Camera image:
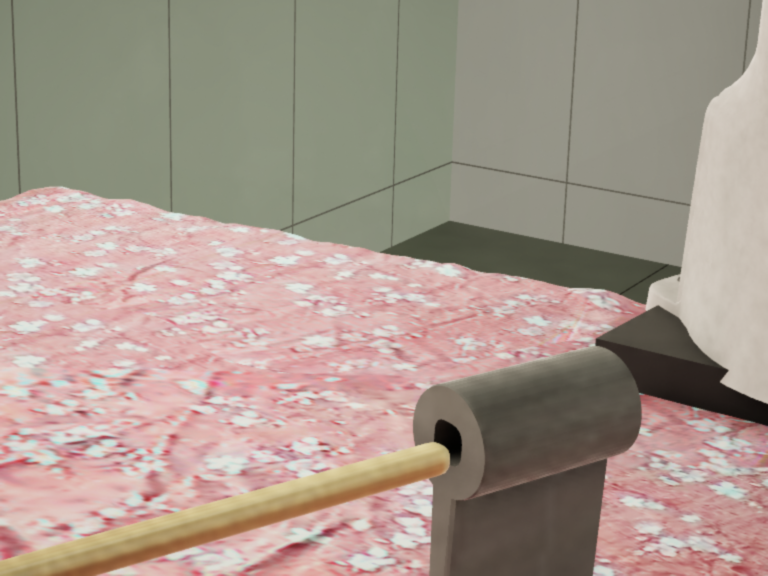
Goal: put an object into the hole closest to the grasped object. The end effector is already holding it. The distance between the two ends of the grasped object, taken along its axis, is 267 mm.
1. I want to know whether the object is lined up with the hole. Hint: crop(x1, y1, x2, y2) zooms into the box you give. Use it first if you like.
crop(370, 356, 590, 576)
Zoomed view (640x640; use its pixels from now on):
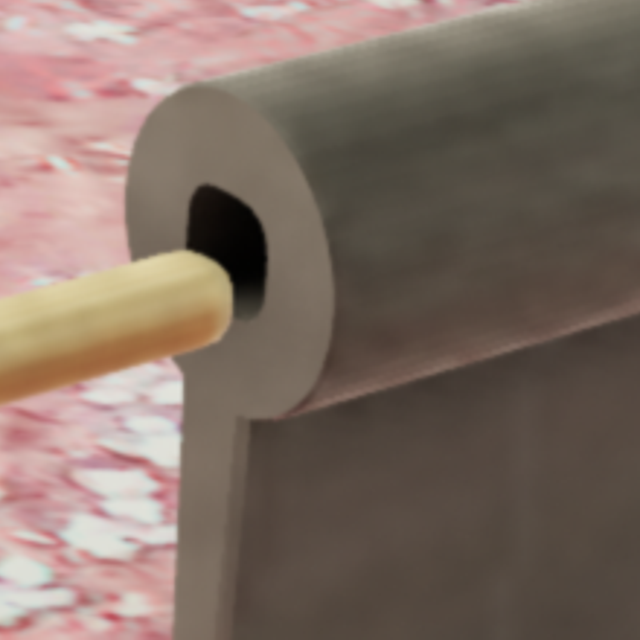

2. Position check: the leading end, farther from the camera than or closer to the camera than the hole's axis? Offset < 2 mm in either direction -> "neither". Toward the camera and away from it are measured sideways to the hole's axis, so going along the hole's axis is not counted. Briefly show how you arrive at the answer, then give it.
Leading end at (218, 290), hole at (226, 252)
Gap along the axis ≈ 8.4 mm
Pushed straight in, it lands at (304, 266)
Its miss has a component of 71.8 px closer to the camera
Scale that way ≈ 7.5 px/mm
Offset = 71.8 / 7.5 = 9.6 mm
Answer: closer

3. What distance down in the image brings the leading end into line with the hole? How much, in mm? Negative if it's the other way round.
-2.6

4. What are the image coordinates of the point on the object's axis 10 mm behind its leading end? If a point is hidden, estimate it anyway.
(112, 320)

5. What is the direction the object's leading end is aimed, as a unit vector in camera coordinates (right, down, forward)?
[0.81, -0.17, 0.56]

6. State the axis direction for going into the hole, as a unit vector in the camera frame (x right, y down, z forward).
[0.81, -0.16, 0.56]
